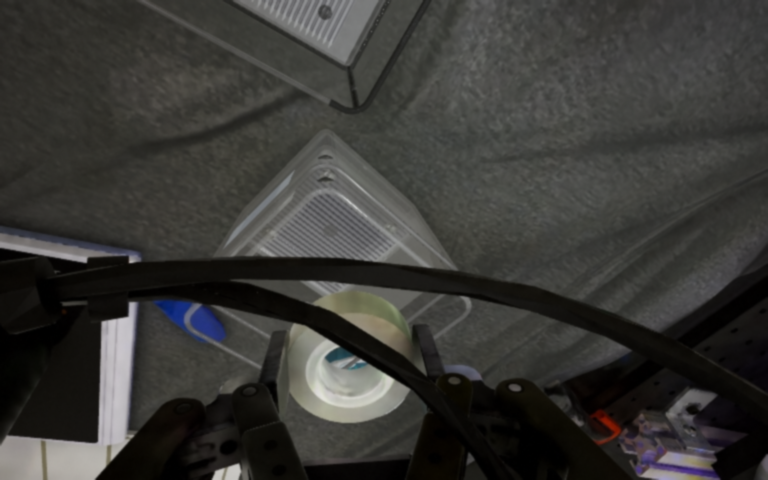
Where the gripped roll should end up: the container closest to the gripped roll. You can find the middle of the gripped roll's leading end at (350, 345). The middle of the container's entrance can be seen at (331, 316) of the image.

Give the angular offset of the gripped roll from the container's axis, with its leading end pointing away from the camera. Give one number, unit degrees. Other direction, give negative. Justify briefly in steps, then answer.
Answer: Leading end at (350, 345)
10 mm back along its center line: (351, 358)
If it were straight, that would be at (351, 362)
The difference has a component of 3.3 px towards the camera
At about 1.63 px/mm, that's 3.3 / 1.63 = 2.0 mm
Its rear end leans asin(2.0 / 10) = 12° that way, so its leading end points away from the camera
Answer: +12
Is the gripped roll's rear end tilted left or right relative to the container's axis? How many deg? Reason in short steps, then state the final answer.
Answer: Leading end at (350, 345)
10 mm back along its center line: (351, 358)
If it were straight, that would be at (351, 362)
The difference has a component of 0.3 px left
At about 2.38 px/mm, that's 0.3 / 2.38 = 0.1 mm
Its rear end leans asin(0.1 / 10) = 1° that way, so its leading end points right
Answer: Left, 1°
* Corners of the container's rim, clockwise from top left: (181, 324), (324, 186), (474, 308), (336, 408)
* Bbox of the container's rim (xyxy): [181, 186, 474, 408]
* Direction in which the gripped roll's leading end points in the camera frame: [-0.09, -0.38, 0.92]
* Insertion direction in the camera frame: [-0.10, -0.56, 0.82]
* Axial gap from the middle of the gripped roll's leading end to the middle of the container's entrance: 18.5 mm
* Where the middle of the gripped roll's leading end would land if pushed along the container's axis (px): (348, 316)
